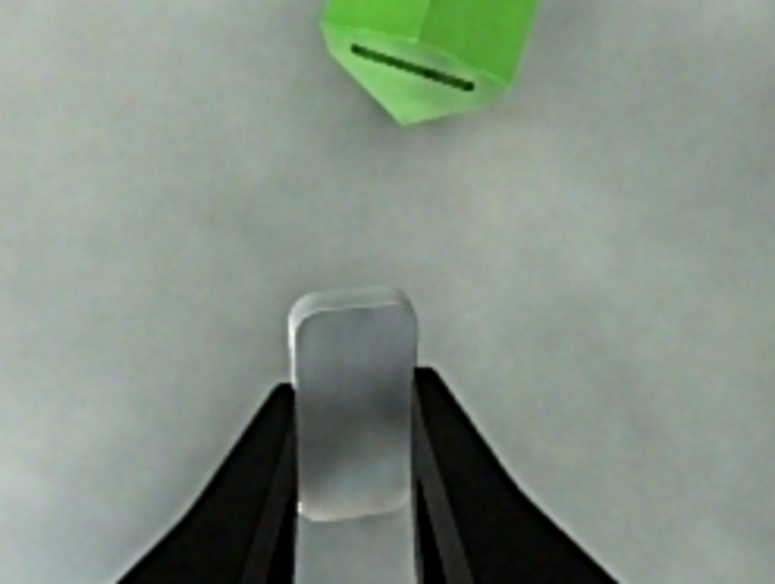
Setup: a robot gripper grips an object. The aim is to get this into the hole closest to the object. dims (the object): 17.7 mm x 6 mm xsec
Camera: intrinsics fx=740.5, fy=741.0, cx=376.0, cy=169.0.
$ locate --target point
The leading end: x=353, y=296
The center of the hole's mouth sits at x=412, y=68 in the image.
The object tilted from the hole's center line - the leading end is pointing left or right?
Left

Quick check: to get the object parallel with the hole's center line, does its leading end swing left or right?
Right

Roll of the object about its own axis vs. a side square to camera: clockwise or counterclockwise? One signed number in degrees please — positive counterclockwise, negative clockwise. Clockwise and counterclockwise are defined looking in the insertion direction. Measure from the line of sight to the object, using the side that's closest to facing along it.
-9

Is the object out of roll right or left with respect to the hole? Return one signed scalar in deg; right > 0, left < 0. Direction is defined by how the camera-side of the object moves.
16

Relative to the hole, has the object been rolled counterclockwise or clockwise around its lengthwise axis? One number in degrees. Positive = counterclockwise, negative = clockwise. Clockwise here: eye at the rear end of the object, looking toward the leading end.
-16

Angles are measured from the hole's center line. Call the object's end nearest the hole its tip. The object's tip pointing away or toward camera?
toward

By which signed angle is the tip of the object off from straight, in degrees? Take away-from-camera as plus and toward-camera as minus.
-23°

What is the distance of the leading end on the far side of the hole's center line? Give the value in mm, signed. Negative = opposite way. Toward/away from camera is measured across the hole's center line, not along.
-0.2
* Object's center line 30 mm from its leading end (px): x=354, y=472
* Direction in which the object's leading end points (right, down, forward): [0.01, -0.95, -0.32]
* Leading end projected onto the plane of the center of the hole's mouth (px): x=427, y=73
